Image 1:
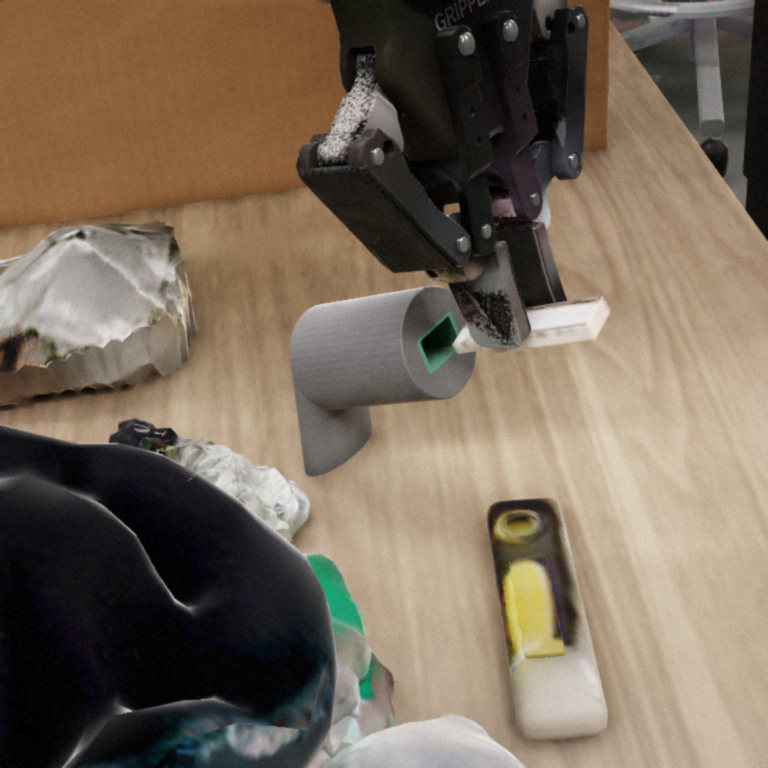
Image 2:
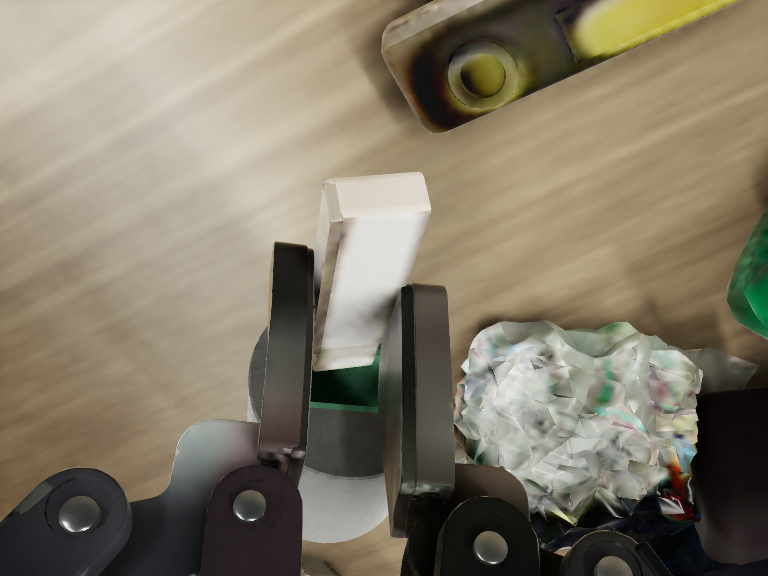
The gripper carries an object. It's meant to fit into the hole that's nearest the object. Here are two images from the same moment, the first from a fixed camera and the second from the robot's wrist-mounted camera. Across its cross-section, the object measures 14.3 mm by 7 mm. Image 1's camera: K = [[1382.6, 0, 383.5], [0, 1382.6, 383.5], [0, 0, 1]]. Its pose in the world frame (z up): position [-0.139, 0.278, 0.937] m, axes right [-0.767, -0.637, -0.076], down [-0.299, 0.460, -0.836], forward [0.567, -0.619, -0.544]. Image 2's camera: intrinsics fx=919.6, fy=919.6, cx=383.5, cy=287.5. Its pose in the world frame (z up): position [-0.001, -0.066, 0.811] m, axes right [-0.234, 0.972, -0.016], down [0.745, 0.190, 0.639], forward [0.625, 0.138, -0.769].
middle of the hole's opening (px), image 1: [440, 342]
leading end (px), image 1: [461, 338]
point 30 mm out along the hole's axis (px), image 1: [506, 333]
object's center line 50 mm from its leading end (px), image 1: [578, 321]
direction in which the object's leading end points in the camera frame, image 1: [-0.73, 0.09, 0.68]
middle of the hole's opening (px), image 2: [351, 378]
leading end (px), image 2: [341, 358]
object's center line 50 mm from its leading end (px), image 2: [372, 224]
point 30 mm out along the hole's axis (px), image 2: [370, 313]
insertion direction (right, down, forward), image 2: [-0.14, 0.46, 0.88]
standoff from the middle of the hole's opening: 7.5 mm
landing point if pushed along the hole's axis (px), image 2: [337, 372]
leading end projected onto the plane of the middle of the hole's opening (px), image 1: [445, 340]

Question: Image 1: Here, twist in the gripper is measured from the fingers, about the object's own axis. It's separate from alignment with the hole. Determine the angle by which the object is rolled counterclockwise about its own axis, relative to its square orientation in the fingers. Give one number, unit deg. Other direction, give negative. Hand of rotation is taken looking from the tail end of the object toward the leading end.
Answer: 12

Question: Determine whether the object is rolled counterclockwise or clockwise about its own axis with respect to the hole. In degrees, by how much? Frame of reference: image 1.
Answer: counterclockwise, 15°

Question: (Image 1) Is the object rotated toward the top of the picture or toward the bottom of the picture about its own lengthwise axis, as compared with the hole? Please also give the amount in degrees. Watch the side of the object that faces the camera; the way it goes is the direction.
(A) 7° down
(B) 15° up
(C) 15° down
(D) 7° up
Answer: C

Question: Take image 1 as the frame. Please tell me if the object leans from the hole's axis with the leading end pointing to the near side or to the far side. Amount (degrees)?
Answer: 0°

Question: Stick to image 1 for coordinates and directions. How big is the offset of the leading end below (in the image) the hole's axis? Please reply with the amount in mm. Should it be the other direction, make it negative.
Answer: -0.2

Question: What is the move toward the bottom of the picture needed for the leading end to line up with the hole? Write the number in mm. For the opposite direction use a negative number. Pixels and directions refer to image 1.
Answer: 0.2

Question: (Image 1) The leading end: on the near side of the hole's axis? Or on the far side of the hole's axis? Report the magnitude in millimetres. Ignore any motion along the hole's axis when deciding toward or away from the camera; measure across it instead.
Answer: far side, 2.9 mm

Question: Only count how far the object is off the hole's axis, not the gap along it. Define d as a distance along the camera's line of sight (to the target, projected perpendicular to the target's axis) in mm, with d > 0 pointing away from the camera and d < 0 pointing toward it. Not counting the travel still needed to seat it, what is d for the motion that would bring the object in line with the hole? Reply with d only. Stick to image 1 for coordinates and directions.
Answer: -2.9

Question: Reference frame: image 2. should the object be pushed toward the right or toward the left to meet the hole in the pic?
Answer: toward the right

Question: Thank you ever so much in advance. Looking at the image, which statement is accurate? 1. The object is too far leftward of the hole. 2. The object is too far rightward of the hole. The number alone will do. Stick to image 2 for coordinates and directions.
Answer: 1
